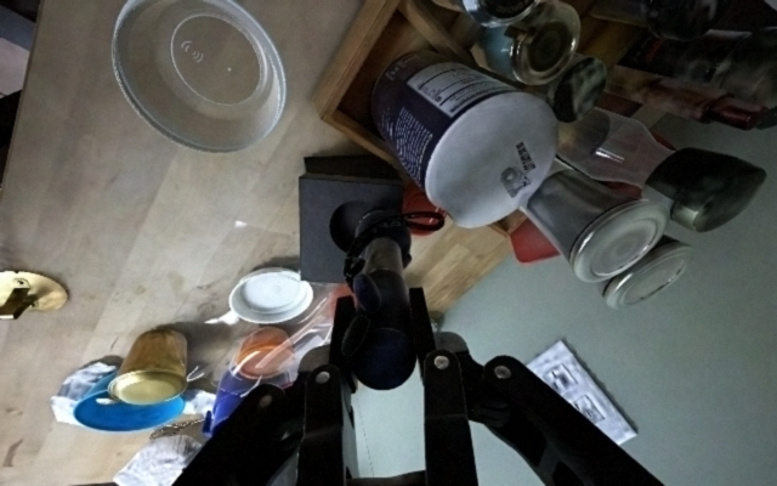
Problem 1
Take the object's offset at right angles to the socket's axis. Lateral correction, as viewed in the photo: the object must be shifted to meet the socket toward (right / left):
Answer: Left
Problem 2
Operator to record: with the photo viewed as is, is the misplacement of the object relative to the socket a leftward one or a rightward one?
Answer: Rightward
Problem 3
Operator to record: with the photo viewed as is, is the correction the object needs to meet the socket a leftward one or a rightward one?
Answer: Leftward
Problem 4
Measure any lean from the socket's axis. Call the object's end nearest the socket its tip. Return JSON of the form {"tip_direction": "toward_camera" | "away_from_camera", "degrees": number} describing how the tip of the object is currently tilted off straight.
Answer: {"tip_direction": "toward_camera", "degrees": 2}
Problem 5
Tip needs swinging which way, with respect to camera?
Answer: Away from the camera.
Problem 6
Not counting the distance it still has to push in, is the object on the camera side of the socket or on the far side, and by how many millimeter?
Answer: On the camera side, 4 mm.
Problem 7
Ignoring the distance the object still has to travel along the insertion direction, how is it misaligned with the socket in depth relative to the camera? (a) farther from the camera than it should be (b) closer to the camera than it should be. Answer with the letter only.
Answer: b
